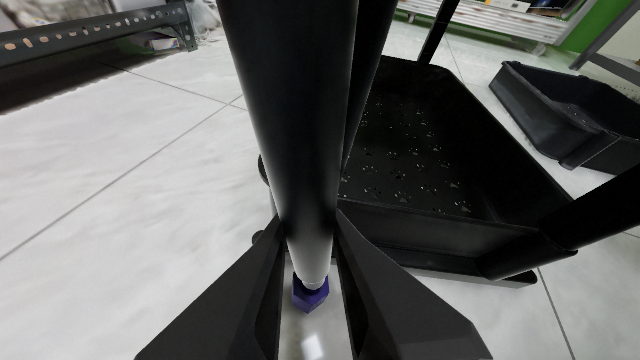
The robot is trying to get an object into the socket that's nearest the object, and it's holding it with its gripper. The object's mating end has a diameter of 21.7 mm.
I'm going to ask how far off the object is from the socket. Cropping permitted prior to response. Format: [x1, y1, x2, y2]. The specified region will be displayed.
[260, 230, 360, 330]
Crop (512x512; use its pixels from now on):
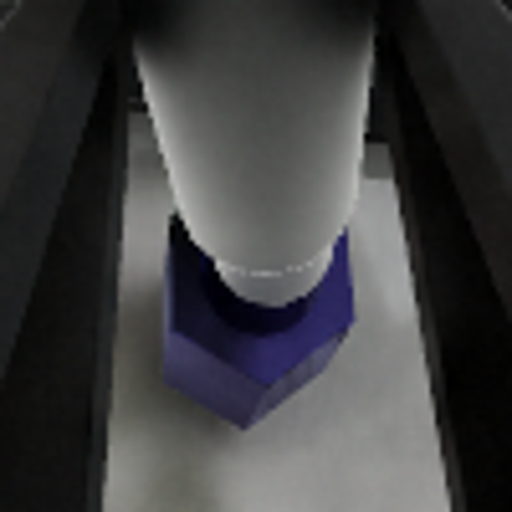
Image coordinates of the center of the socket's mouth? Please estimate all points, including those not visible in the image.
(261, 266)
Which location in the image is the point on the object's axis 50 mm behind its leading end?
(263, 137)
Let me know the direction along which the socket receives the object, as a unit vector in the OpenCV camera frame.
[-0.13, 0.66, 0.73]
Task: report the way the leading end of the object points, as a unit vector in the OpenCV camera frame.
[0.00, 0.65, 0.76]
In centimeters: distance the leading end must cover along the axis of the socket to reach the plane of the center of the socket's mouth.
Unclear from this far: roughly 0.70 to 3.00 cm. A closer look would help.
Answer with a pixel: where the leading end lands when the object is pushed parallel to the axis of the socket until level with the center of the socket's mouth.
(263, 267)
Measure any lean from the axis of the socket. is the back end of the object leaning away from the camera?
no
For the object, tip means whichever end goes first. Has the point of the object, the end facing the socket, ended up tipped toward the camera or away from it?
Away from it
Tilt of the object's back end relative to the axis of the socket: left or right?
left
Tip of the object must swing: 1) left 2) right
1
